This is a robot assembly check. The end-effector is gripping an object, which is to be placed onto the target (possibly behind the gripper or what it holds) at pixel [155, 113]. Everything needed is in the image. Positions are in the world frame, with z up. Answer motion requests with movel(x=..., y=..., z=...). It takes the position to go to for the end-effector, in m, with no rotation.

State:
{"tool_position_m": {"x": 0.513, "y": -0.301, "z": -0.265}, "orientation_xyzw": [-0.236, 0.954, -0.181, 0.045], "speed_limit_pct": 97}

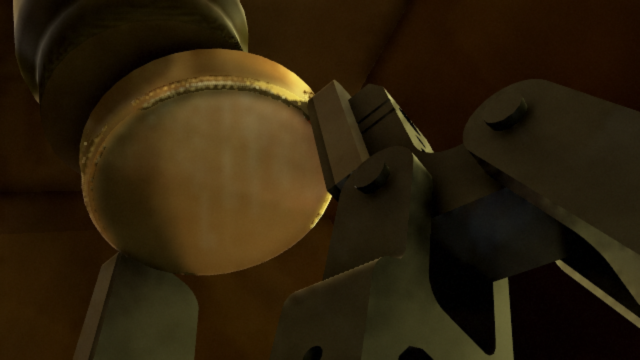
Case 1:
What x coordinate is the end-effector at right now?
0.513 m
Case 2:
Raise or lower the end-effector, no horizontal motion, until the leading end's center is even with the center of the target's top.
movel(x=0.513, y=-0.301, z=-0.273)
